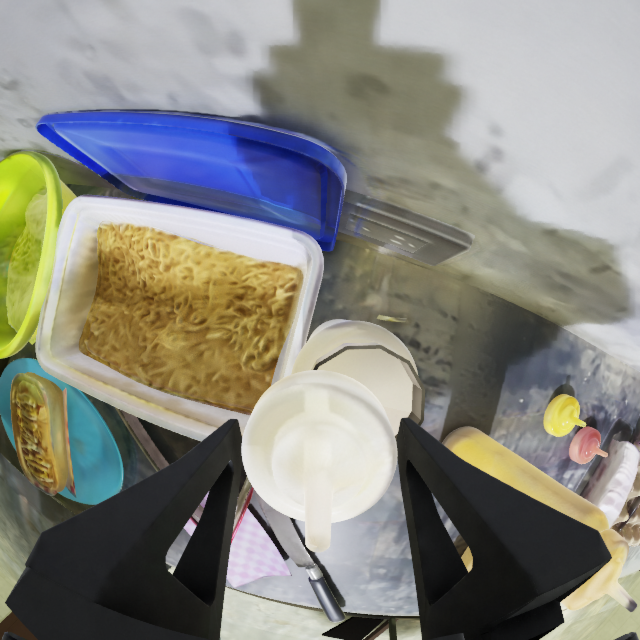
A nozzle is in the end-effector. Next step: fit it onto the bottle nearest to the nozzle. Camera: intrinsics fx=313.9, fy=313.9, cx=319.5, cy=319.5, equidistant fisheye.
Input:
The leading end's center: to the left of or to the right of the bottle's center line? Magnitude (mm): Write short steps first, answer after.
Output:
Leading end at (319,441), bottle at (363,408)
Gap along the axis ≈ 4.7 mm
Pushed straight on, it lands at (319,436)
Its miss has a component of 49.0 px left
Scale that way ≈ 2.6 px/mm
Offset = 49.0 / 2.6 = 18.8 mm
=> 18.8 mm left
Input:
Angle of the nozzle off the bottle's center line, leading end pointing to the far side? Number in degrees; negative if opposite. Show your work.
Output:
Leading end at (319,441)
50 mm back along its center line: (317,534)
If it were straight, that would be at (318,519)
The difference has a component of 15.3 px to the far side
At about 3.23 px/mm, that's 15.3 / 3.23 = 4.7 mm
Its rear end leans asin(4.7 / 50) = 5° that way, so its leading end points to the near side
=> -5
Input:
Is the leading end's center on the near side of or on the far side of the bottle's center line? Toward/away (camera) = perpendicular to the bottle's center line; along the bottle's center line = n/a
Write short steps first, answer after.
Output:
Leading end at (319,441), bottle at (363,408)
Gap along the axis ≈ 4.7 mm
Pushed straight on, it lands at (319,436)
Its miss has a component of 19.2 px to the far side
Scale that way ≈ 2.41 px/mm
Offset = 19.2 / 2.41 = 8.0 mm
=> far side
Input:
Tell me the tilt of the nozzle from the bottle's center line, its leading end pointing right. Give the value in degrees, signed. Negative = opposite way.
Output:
1
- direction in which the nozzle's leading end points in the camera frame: [0.01, -0.10, 0.99]
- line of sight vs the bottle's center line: 18°
